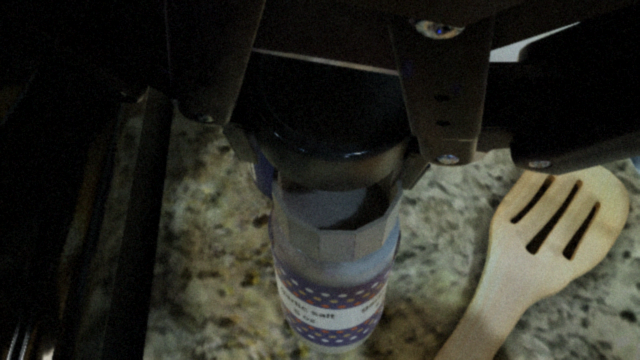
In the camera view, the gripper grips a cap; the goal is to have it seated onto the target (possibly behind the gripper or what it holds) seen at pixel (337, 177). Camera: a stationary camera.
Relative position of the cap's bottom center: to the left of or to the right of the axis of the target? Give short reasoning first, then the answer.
Bottom at (332, 121), target at (337, 177)
Gap along the axis ≈ 13.8 mm
Pushed straight on, it lands at (332, 151)
Its miss has a component of 6.0 px to the left
Scale that way ≈ 3.29 px/mm
Offset = 6.0 / 3.29 = 1.8 mm
=> left
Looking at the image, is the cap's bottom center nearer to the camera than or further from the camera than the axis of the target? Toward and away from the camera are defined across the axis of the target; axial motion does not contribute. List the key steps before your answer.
Bottom at (332, 121), target at (337, 177)
Gap along the axis ≈ 13.8 mm
Pushed straight on, it lands at (332, 151)
Its miss has a component of 25.8 px further from the camera
Scale that way ≈ 2.62 px/mm
Offset = 25.8 / 2.62 = 9.8 mm
=> further
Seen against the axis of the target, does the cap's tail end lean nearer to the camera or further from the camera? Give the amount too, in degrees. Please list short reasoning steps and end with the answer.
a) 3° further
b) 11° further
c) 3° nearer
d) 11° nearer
Bottom at (332, 121)
20 mm back along its center line: (336, 78)
If it were straight, that would be at (333, 66)
The difference has a component of 10.6 px nearer to the camera
At about 2.75 px/mm, that's 10.6 / 2.75 = 3.9 mm
Its tail end leans asin(3.9 / 20) = 11° that way, so its bottom points further from the camera
=> d
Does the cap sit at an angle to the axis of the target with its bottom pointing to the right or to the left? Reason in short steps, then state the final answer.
Bottom at (332, 121)
20 mm back along its center line: (336, 78)
If it were straight, that would be at (333, 66)
The difference has a component of 3.5 px to the right
At about 4.03 px/mm, that's 3.5 / 4.03 = 0.9 mm
Its tail end leans asin(0.9 / 20) = 3° that way, so its bottom points to the left
=> left
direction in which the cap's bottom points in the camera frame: [-0.03, 0.41, 0.91]
